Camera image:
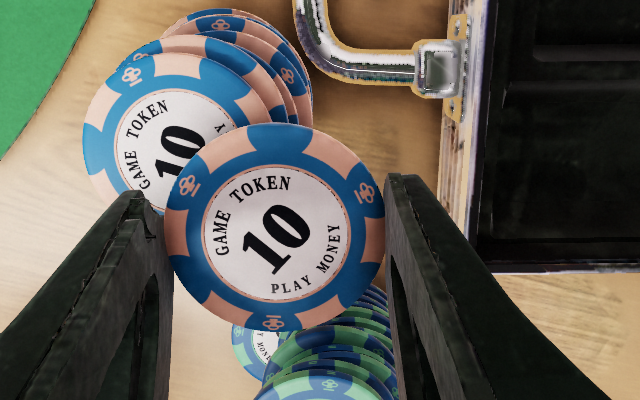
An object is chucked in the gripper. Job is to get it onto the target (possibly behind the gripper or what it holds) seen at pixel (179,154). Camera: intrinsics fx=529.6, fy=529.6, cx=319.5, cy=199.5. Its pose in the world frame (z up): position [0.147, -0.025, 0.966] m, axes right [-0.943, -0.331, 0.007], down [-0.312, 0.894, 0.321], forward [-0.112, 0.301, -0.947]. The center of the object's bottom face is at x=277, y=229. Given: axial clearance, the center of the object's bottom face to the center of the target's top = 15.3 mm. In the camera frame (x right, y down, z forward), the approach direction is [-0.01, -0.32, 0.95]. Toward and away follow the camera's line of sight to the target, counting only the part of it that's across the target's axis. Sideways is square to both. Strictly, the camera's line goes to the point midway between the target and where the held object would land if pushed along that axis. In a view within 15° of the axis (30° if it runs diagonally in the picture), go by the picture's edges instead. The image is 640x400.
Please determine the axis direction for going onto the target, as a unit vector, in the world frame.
[0.00, 0.00, -1.00]

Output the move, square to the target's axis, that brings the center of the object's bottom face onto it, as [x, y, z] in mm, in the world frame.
[23.0, -2.9, 0.0]

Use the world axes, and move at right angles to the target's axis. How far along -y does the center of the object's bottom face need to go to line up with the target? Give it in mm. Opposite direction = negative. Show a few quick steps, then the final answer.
Move right ≈ -23.1 mm, along [-0.98, 0.18, 0.00]
Move farther from the camera ≈ 1.2 mm, along [0.18, 0.98, 0.00]
y: -23.1 × 0.18 + 1.2 × 0.98 = -3.0 mm
So: 3.0

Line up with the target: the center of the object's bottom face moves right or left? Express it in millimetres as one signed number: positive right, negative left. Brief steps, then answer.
Leading end at x=277, y=229, target at x=179, y=154
Gap along the axis ≈ 15.3 mm
Pushed straight on, it lands at x=282, y=202
Its miss has a component of 113.5 px right
Scale that way ≈ 4.9 px/mm
Offset = 113.5 / 4.9 = 23.2 mm
So: -23.2

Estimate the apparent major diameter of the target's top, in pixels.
202

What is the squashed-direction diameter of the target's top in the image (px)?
184

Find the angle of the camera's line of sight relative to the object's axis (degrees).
22

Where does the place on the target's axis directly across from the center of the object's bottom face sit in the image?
x=157, y=175
